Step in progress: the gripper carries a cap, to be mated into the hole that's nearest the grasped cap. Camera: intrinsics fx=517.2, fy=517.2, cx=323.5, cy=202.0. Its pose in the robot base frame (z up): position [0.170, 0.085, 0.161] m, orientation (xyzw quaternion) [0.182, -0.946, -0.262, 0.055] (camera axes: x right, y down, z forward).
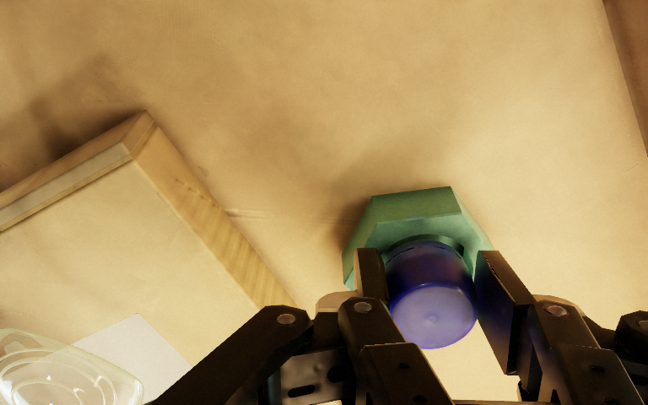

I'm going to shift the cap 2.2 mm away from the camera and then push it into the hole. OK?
Yes. It's already straight, so go ahead.
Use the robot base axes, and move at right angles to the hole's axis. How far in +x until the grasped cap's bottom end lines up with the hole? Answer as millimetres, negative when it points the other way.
-1.6
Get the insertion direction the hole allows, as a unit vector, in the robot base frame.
[0.00, 0.00, -1.00]
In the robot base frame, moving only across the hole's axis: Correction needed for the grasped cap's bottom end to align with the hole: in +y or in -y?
+y
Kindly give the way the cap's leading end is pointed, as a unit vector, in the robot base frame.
[-0.03, 0.00, -1.00]
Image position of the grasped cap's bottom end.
[421, 274]
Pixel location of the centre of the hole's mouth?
[422, 275]
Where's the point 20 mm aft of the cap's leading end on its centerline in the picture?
[431, 314]
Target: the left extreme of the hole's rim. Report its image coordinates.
[373, 287]
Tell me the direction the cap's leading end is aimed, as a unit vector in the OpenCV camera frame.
[0.01, -0.51, 0.86]
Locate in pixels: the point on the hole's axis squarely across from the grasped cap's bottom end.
[423, 278]
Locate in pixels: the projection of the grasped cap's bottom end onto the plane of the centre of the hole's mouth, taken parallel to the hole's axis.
[420, 270]
